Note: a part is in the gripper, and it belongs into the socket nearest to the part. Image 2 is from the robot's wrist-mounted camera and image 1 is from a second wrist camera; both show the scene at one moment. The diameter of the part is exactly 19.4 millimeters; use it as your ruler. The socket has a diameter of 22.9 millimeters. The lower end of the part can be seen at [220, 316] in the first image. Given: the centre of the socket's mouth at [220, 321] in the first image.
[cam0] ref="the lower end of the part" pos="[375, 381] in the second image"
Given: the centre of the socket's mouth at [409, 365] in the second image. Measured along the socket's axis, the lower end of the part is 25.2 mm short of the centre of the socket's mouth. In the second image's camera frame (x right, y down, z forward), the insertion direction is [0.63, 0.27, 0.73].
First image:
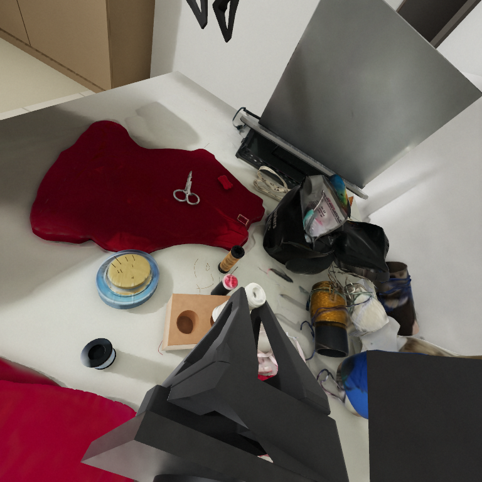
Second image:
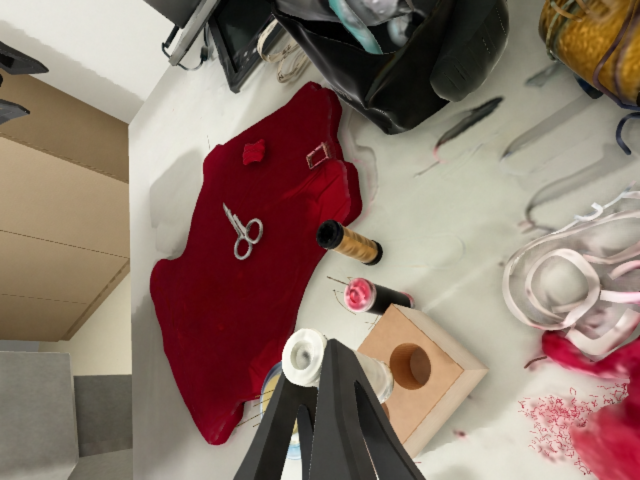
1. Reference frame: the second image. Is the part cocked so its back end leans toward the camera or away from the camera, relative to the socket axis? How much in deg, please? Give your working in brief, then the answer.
Leading end at [375, 381]
50 mm back along its center line: [313, 358]
If it were straight, that would be at [303, 387]
The difference has a component of 8.4 px toward the camera
At about 2.1 px/mm, that's 8.4 / 2.1 = 4.0 mm
Its back end leans asin(4.0 / 50) = 5° that way, so its leading end points away from the camera
So: Toward, 5°
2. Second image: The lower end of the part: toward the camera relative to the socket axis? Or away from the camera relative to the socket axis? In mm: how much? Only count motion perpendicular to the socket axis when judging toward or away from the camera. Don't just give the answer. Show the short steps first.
The second image: leading end at [375, 381], socket at [409, 365]
The first image: leading end at [220, 316], socket at [220, 321]
Let g be the gap along the axis, d the offset away from the second image's camera, and s the offset downward in the second image
s ≈ 6.6 mm
In the second image it looks 16.0 mm out along the axis: 0.43 g + 0.9 d - 0.04 s = 16.0
In the first image it looks 2.3 mm out along the axis: 0.4 g - 0.32 d - 0.86 s = 2.3
Solving: g = 24.9 mm, d = 6.2 mm
So: Away, 6.2 mm
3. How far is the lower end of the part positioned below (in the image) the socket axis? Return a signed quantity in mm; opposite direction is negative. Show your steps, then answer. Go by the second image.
Leading end at [375, 381], socket at [409, 365]
Gap along the axis ≈ 25.2 mm
Pushed straight in, it lands at [400, 379]
Its miss has a component of 13.8 px down in the image
Scale that way ≈ 2.09 px/mm
Offset = 13.8 / 2.09 = 6.6 mm
So: 6.6
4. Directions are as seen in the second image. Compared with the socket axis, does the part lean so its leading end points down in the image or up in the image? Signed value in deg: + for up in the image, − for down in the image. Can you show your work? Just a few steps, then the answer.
Leading end at [375, 381]
50 mm back along its center line: [313, 358]
If it were straight, that would be at [303, 387]
The difference has a component of 28.0 px up in the image
At about 2.98 px/mm, that's 28.0 / 2.98 = 9.4 mm
Its back end leans asin(9.4 / 50) = 11° that way, so its leading end points down in the image
So: -11
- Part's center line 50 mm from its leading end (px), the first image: [251, 296]
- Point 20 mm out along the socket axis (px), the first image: [227, 316]
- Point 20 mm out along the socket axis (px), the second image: [390, 365]
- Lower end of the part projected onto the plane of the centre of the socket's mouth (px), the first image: [212, 321]
